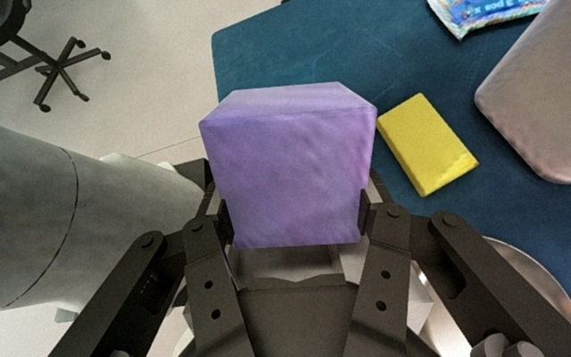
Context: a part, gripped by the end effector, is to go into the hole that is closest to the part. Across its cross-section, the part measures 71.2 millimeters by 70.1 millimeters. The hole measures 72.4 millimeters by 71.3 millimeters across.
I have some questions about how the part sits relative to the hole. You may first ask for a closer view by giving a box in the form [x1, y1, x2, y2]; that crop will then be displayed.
[120, 10, 410, 300]
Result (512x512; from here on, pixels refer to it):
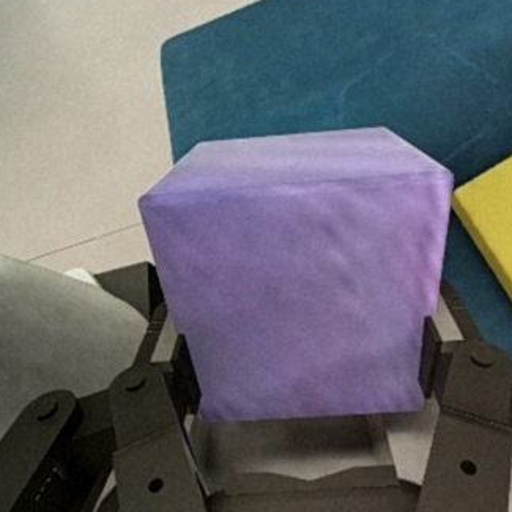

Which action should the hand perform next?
Move the part 9 mm left and 7 mm toward the camera. Then guide it straight in.

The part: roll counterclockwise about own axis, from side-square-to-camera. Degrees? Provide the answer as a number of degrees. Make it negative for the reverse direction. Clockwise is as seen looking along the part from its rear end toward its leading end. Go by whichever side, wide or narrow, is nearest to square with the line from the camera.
-1
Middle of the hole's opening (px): x=285, y=398
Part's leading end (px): x=306, y=347
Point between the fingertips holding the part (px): x=302, y=296
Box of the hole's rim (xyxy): [174, 340, 398, 486]
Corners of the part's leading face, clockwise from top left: x=229, y=305, x=378, y=294, x=423, y=413, x=199, y=426
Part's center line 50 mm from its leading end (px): x=296, y=225
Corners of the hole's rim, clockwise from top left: x=211, y=347, x=359, y=340, x=398, y=475, x=174, y=486
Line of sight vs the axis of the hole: 46°
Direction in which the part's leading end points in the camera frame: [0.08, 0.85, 0.52]
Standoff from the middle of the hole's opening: 19 mm
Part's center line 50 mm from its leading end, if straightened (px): x=300, y=224
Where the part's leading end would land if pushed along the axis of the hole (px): x=307, y=385
